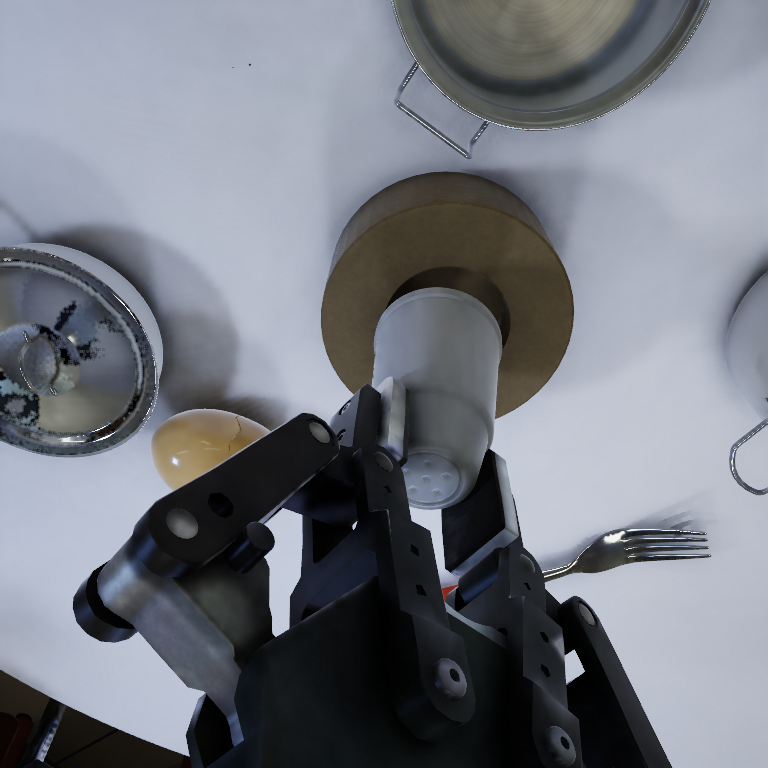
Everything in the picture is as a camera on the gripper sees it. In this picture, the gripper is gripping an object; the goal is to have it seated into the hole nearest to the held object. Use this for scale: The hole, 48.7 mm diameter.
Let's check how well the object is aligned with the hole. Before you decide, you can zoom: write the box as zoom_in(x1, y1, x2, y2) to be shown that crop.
zoom_in(250, 150, 600, 500)
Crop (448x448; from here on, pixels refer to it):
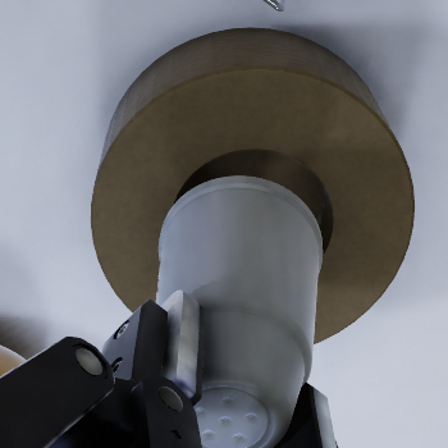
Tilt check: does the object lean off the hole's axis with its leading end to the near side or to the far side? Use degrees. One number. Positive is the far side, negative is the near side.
-4.4
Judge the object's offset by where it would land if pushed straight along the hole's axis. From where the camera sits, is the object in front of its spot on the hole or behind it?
in front
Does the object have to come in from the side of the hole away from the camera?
No
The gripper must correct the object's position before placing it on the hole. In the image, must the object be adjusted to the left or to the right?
To the right
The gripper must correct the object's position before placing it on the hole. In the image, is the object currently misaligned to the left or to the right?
To the left
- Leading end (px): (240,245)
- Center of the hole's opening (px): (251,225)
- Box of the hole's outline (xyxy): [170, 149, 333, 295]
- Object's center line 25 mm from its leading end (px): (235,297)
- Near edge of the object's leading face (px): (231,173)
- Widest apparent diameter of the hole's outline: 163 px
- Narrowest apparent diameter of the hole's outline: 145 px
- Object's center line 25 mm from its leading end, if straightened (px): (244,290)
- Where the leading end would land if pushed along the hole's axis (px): (237,214)
